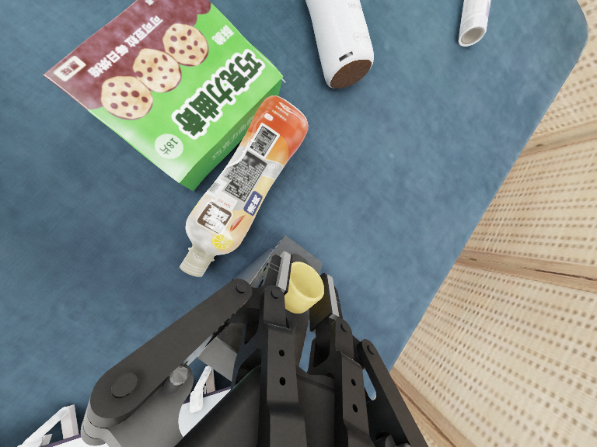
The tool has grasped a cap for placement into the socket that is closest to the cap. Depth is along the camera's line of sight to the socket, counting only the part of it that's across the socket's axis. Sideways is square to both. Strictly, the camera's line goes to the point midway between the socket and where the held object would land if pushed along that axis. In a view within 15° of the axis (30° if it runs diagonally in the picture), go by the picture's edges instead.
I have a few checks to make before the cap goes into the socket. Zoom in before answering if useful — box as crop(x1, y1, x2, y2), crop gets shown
crop(210, 260, 310, 360)
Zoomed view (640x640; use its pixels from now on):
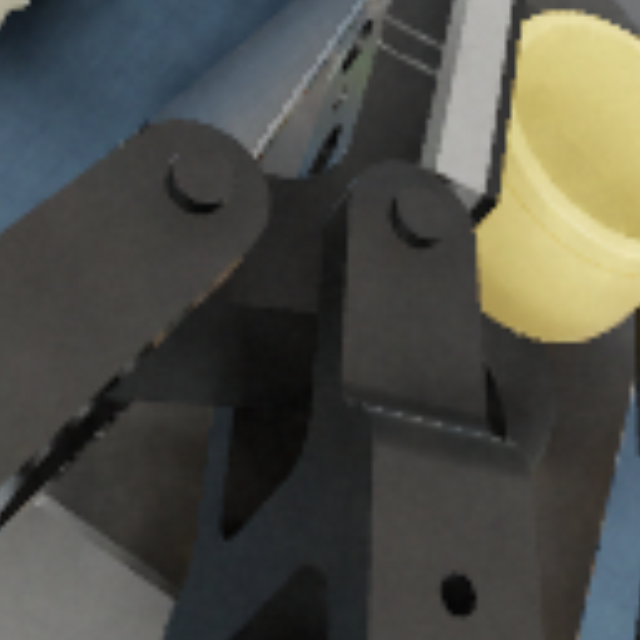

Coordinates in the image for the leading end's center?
(526, 217)

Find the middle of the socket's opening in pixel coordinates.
(444, 359)

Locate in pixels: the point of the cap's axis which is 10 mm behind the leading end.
(573, 170)

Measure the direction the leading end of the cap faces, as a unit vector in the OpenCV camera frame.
[-0.54, 0.69, 0.48]

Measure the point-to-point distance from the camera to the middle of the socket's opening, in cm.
16.4 cm

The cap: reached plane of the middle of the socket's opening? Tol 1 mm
No

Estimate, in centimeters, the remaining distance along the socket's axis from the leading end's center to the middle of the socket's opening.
2.0 cm

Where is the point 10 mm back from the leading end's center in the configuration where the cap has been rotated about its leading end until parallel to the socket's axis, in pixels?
(574, 167)

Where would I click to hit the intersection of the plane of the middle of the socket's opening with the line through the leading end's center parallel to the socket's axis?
(440, 306)

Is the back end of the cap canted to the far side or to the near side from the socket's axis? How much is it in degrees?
3° to the near side

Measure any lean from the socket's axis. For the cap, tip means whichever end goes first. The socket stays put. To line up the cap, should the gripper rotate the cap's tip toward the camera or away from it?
Rotate the tip 3° toward the camera.

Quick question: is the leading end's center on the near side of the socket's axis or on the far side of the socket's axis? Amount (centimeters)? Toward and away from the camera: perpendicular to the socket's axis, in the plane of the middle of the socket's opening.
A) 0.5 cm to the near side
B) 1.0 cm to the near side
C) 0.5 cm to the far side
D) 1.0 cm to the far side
C

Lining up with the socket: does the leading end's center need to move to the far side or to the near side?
Near side

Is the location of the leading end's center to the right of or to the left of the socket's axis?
Left

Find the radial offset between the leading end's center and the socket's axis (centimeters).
0.7
